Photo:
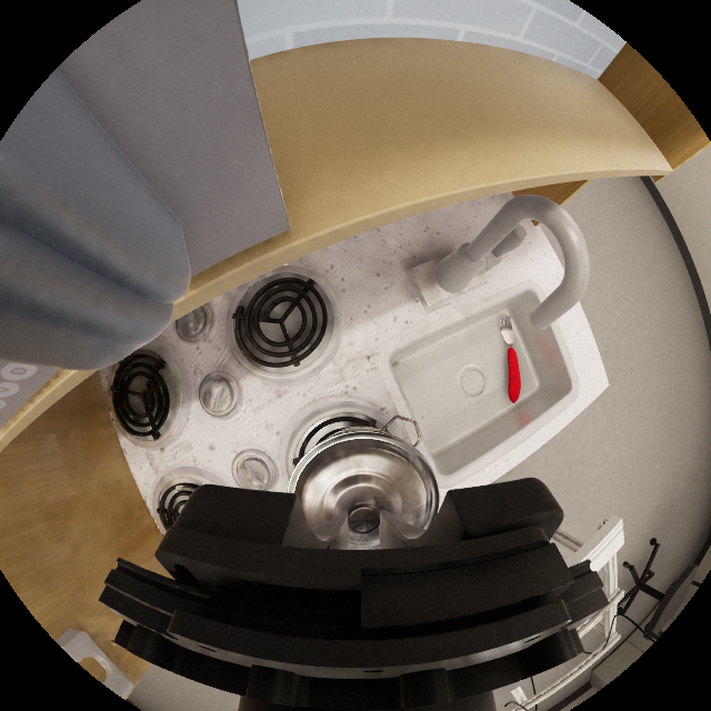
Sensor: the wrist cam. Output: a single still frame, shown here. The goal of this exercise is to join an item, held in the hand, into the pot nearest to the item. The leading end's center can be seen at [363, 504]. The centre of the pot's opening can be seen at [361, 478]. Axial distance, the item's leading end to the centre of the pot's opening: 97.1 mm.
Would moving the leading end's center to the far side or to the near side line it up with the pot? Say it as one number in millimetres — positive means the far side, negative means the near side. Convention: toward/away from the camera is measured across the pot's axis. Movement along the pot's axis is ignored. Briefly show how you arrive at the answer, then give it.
Leading end at [363, 504], pot at [361, 478]
Gap along the axis ≈ 97.1 mm
Pushed straight in, it lands at [354, 463]
Its miss has a component of 15.9 px to the near side
Scale that way ≈ 1.02 px/mm
Offset = 15.9 / 1.02 = 15.6 mm
Answer: 15.6
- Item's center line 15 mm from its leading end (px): [363, 515]
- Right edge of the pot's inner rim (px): [410, 466]
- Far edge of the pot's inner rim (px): [371, 522]
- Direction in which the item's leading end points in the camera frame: [0.02, 0.12, 0.99]
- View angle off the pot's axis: 18°
